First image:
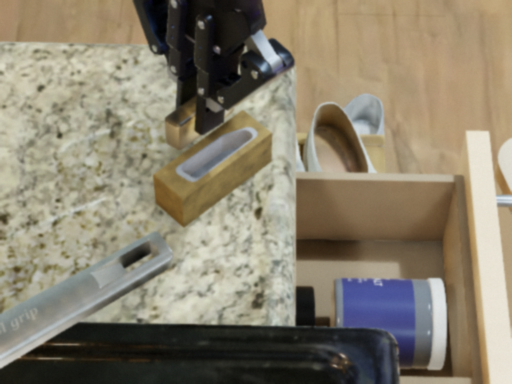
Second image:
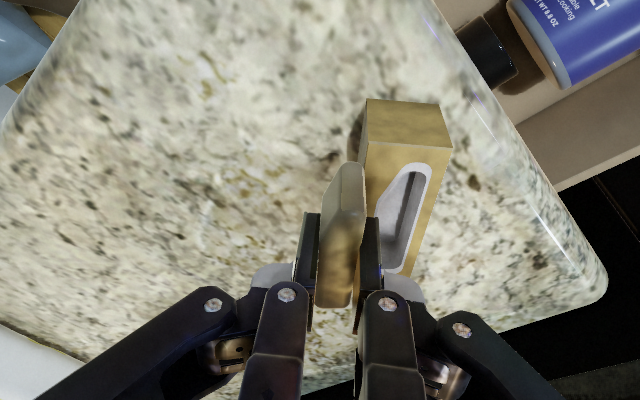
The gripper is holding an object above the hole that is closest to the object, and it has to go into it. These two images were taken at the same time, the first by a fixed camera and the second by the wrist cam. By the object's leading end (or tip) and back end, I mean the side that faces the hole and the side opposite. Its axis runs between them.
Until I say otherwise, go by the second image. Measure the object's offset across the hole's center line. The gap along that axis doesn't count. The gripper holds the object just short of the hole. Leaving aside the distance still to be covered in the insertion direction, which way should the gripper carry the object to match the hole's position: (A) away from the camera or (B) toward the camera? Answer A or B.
A

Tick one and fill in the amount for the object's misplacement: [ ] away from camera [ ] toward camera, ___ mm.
Toward camera, 8.9 mm

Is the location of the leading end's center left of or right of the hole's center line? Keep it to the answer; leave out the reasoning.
Left
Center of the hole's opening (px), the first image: [217, 151]
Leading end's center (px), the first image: [200, 126]
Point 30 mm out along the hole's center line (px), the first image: [216, 123]
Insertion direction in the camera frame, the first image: [-0.01, 0.60, 0.80]
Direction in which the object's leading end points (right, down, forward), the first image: [0.00, 0.59, 0.80]
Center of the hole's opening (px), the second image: [392, 226]
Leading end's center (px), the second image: [337, 214]
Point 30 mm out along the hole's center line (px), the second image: [398, 287]
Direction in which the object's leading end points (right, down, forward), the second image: [0.07, -0.66, 0.74]
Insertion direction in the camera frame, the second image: [0.07, -0.66, 0.75]
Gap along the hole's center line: 1.9 mm
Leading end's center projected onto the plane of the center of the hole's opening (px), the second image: [337, 211]
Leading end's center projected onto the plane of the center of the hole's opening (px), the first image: [200, 128]
